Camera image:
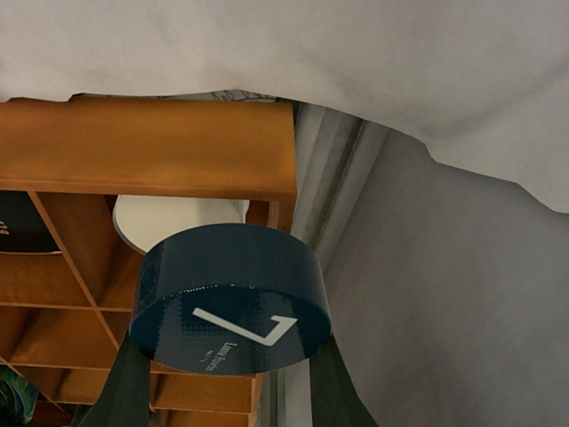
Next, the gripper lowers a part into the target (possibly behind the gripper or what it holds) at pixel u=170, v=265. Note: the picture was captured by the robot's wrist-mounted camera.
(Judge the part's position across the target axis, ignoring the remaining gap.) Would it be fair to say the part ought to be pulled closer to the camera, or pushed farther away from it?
pushed
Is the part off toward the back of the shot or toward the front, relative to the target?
Toward the front
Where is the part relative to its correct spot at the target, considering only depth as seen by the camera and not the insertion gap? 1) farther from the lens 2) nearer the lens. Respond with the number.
2
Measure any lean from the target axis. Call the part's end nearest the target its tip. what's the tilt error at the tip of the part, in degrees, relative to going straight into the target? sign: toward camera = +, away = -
-2°
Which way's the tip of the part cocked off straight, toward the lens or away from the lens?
Away
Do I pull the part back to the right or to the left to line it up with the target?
left
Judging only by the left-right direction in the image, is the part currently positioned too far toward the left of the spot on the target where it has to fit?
No
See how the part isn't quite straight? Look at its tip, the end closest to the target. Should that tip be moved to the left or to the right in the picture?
Right
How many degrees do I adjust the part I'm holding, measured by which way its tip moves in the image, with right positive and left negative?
4°
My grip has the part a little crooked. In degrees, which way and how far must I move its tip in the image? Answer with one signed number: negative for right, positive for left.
-4°
